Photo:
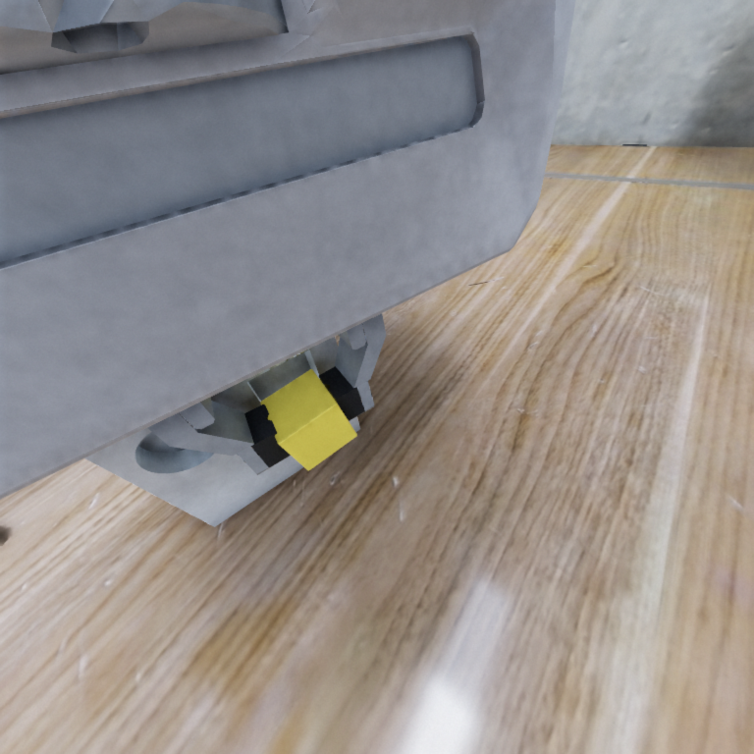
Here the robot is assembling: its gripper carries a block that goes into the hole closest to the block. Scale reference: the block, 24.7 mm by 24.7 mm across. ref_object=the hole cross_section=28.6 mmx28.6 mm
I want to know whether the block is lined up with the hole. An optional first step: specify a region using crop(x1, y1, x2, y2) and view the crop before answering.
crop(210, 310, 360, 460)
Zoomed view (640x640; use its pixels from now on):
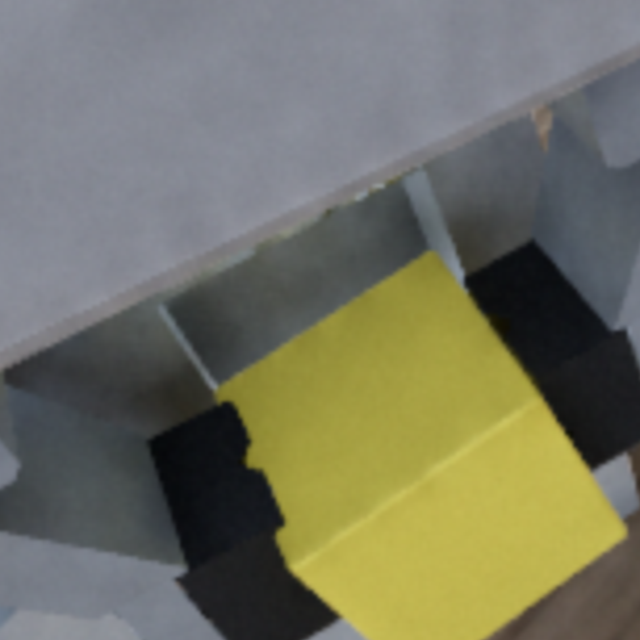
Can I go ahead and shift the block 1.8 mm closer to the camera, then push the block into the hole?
No. Swing the block's back end 3 deg right and 4 deg farther from the camera, pivoting on its leading end. Twist it 8 deg clockwise, as seen from its back end. Then make that move, and slide it straight in.
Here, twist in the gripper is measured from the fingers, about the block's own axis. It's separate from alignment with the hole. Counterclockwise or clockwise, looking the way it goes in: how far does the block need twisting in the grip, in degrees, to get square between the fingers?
clockwise, 7 degrees
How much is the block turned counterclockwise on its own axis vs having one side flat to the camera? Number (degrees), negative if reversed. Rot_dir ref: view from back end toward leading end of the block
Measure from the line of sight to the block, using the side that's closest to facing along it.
6
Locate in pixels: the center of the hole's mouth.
(342, 326)
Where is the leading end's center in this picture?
(382, 388)
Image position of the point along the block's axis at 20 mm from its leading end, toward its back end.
(457, 517)
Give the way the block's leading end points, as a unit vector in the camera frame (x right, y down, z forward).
[-0.53, -0.54, 0.66]
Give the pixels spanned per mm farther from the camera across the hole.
6.7
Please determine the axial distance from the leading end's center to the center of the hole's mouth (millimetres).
8.9 mm
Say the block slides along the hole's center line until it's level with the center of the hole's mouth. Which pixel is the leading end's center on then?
(347, 338)
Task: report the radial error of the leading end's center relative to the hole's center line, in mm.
1.9 mm
